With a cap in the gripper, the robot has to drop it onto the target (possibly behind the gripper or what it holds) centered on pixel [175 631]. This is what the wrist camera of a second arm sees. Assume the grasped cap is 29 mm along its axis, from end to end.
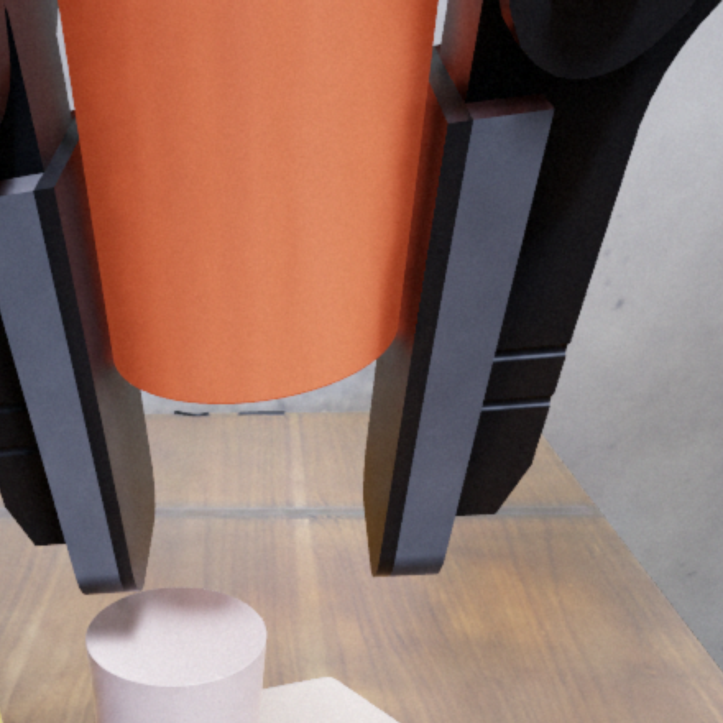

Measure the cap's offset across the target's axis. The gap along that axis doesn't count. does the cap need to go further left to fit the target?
yes
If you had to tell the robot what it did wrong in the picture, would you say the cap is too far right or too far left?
I'd say it's too far right.
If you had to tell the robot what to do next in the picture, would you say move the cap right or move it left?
I'd say move it left.
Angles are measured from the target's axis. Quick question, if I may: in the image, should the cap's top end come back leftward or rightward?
It should come back 4.9° rightward.
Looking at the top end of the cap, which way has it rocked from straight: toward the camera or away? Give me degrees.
Toward the camera, 8.2°
